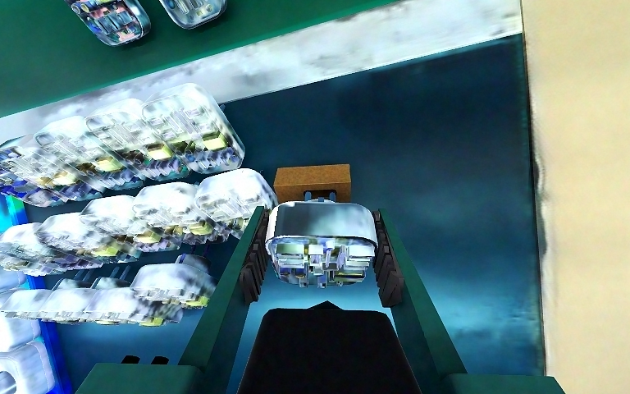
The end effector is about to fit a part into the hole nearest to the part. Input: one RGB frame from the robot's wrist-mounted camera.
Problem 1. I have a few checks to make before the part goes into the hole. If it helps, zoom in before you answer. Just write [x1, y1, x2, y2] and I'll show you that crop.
[230, 160, 370, 300]
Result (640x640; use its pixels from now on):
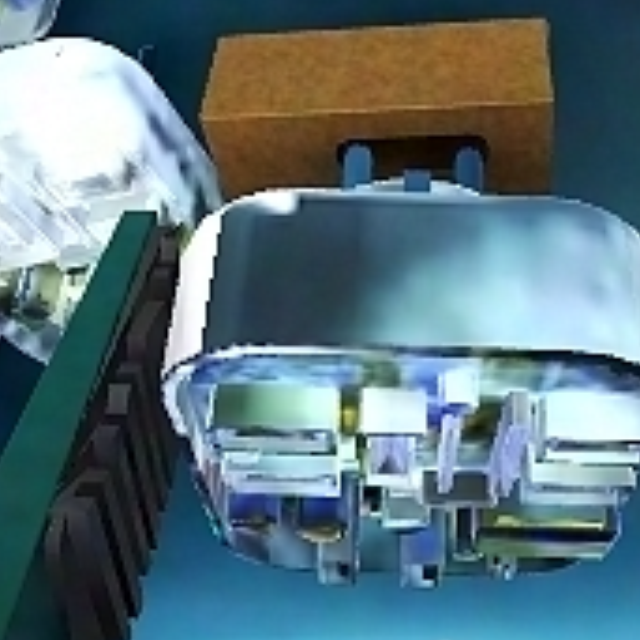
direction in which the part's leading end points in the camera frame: [0.02, -0.79, 0.61]
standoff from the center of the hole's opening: 1.1 mm
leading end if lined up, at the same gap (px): (412, 158)
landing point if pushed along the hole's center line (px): (413, 145)
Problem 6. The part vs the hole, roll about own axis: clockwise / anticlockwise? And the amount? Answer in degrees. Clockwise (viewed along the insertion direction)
7 degrees clockwise
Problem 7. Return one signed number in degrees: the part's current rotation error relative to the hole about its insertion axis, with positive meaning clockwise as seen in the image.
7
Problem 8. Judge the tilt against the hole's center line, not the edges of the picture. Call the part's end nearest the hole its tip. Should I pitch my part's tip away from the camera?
Yes.
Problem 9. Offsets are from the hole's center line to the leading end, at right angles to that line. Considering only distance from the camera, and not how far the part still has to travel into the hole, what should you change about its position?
Move it farther from the camera
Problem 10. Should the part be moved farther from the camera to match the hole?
Yes
